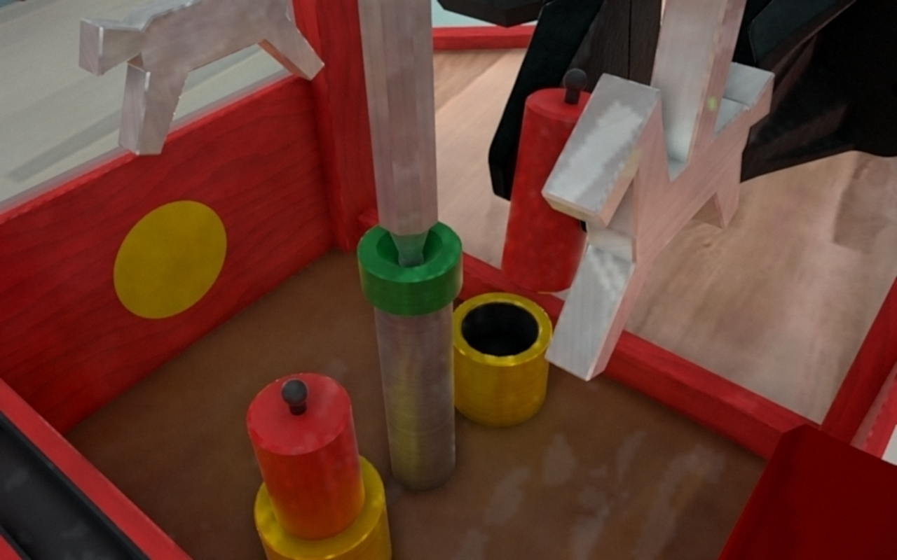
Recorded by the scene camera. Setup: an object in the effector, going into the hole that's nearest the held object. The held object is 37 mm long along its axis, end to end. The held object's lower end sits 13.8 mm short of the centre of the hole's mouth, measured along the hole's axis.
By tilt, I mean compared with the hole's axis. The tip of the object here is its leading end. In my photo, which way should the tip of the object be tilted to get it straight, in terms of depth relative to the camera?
Away from the camera

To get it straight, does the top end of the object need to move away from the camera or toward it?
Toward

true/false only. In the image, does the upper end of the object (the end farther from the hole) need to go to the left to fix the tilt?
true

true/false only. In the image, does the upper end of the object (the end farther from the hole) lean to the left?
false

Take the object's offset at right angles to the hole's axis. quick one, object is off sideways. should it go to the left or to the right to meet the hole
to the left

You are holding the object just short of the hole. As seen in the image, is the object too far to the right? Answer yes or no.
Yes
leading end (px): [538, 273]
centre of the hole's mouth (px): [500, 326]
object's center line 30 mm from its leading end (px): [568, 114]
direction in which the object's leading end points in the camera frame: [-0.09, 0.83, 0.55]
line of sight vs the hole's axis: 45°
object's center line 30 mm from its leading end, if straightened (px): [551, 125]
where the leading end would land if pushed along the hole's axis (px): [534, 328]
